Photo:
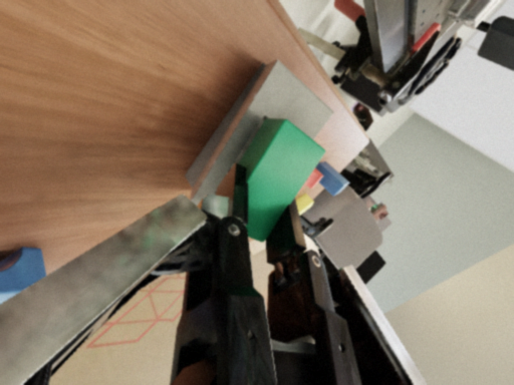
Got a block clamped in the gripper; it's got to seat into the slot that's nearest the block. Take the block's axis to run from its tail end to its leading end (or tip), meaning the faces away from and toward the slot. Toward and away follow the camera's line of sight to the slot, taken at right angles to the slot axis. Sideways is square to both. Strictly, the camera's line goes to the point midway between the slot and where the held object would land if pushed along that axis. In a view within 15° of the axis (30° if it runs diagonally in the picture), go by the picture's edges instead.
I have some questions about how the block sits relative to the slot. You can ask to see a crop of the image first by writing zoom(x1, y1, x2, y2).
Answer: zoom(160, 80, 340, 260)
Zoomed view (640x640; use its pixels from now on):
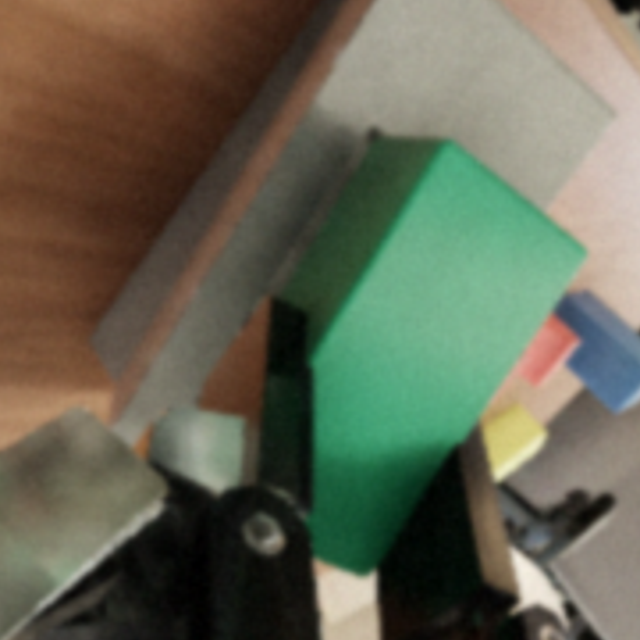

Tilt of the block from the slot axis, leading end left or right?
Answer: left

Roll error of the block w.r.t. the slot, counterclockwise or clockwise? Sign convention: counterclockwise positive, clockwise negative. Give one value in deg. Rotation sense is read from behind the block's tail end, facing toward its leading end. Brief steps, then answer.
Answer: Across its leading end, its midline runs from [262, 467] to [441, 181]
Matched to the slot, that would run from [262, 467] to [441, 181]
So it's rolled about 0°
Final answer: 0

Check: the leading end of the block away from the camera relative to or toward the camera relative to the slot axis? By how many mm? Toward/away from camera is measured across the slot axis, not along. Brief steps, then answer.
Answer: Leading end at [348, 329], slot at [342, 315]
Gap along the axis ≈ 7.4 mm
Pushed straight in, it lands at [340, 315]
Its miss has a component of 0.8 px toward the camera
Scale that way ≈ 4.99 px/mm
Offset = 0.8 / 4.99 = 0.2 mm
Final answer: toward, 0.2 mm
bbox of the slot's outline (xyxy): [189, 122, 500, 470]
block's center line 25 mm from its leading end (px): [396, 375]
